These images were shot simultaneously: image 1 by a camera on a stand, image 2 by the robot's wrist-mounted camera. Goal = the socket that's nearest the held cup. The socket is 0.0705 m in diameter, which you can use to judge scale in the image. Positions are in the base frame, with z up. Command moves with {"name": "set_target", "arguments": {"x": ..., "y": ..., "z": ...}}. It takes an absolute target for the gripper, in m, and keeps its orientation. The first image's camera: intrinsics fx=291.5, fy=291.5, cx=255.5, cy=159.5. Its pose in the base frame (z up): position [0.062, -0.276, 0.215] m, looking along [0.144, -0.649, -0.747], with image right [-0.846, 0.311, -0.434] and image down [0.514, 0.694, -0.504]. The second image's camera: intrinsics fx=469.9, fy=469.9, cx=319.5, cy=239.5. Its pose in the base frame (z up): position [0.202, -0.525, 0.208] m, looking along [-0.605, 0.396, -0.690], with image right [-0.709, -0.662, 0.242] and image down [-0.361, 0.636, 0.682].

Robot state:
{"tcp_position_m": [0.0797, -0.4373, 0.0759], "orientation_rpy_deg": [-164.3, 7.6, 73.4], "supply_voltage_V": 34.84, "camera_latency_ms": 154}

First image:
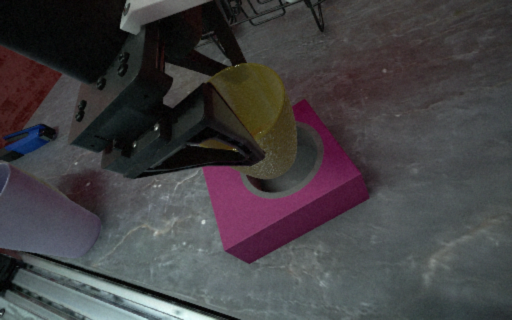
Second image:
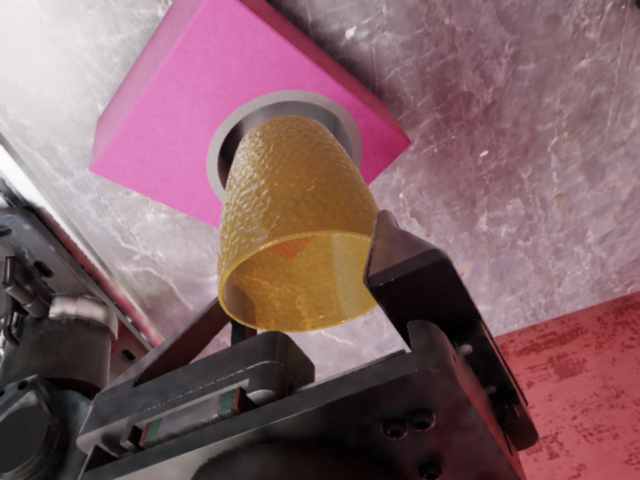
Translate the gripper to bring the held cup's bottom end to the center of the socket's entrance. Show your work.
Now at [0.0797, -0.4373, 0.0759]
Move by [-0.0058, 0.0056, -0.0036]
x: 0.0797 - 0.0058 = 0.0739
y: -0.4373 + 0.0056 = -0.4317
z: 0.0759 - 0.0036 = 0.0723
Final answer: {"name": "set_target", "arguments": {"x": 0.0739, "y": -0.4317, "z": 0.0723}}
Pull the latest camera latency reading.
154 ms
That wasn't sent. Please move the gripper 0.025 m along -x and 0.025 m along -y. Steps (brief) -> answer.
Now at [0.0797, -0.4373, 0.0759]
Move by [-0.0250, -0.0250, 0.0000]
x: 0.0797 - 0.0250 = 0.0547
y: -0.4373 - 0.0250 = -0.4623
z: 0.0759 + 0.0000 = 0.0759
Final answer: {"name": "set_target", "arguments": {"x": 0.0547, "y": -0.4623, "z": 0.0759}}
